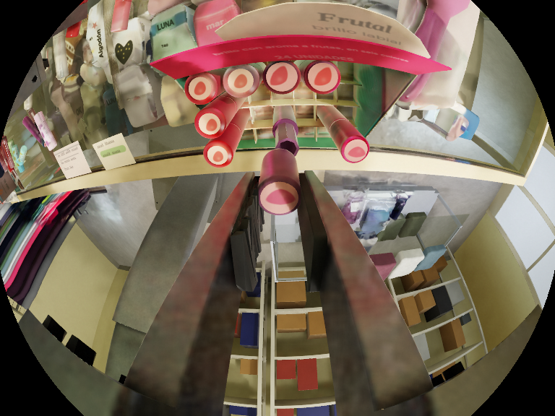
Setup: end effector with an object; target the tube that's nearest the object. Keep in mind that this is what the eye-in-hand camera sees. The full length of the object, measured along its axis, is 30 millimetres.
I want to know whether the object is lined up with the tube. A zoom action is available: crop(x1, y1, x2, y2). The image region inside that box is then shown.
crop(230, 130, 360, 260)
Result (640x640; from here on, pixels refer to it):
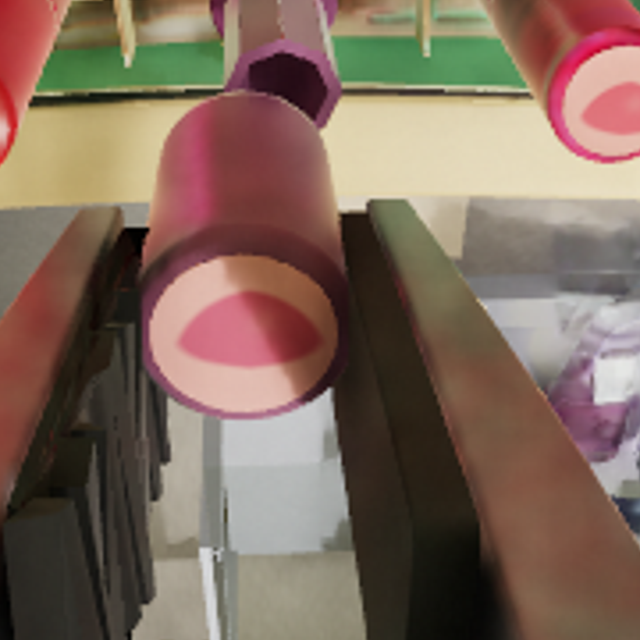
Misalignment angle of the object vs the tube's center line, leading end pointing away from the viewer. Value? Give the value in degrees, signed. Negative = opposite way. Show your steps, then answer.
If it were straight, the object would be seen about 30° from end-on
It's seen about 24° from end-on
Its rear end leans 30 - 24 = 6° toward the viewer, so its leading end points away from the viewer
So: 6
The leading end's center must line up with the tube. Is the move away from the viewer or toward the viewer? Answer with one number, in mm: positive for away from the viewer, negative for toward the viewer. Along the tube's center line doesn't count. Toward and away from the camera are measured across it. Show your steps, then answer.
Leading end at (244, 169), tube at (283, 92)
Gap along the axis ≈ 11.8 mm
Pushed straight on, it lands at (243, 115)
Its miss has a component of 20.7 px away from the viewer
Scale that way ≈ 8.08 px/mm
Offset = 20.7 / 8.08 = 2.6 mm
So: -2.6
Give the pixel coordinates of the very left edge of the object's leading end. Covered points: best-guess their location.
(159, 174)
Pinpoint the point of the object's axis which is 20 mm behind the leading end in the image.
(243, 268)
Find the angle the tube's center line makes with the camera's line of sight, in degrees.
26
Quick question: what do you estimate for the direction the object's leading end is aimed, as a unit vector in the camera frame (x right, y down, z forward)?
[0.01, -0.60, 0.80]
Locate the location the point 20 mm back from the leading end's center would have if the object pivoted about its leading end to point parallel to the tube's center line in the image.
(246, 290)
